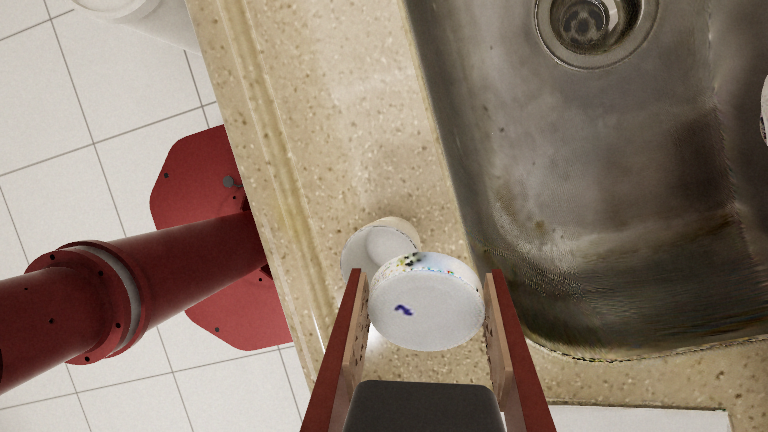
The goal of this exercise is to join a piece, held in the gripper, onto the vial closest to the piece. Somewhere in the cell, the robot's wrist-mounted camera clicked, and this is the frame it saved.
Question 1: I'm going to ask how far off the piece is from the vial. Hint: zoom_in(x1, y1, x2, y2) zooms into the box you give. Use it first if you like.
zoom_in(240, 170, 500, 430)
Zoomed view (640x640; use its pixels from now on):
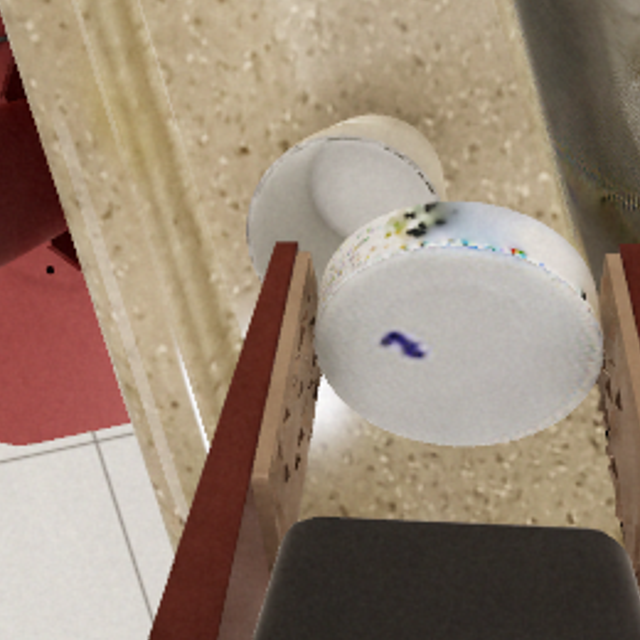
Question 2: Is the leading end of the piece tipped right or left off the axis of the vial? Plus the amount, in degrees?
8° left
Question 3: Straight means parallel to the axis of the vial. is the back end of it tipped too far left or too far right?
right
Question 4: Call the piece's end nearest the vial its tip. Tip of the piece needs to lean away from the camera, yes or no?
Yes
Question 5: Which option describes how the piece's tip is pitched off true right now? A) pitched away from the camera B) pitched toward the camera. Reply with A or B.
B
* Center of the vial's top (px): (345, 235)
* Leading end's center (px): (456, 307)
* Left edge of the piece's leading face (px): (322, 279)
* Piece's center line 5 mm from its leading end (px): (456, 331)
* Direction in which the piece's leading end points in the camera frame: [0.09, -0.54, 0.84]
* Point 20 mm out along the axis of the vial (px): (328, 266)
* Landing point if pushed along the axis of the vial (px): (459, 255)
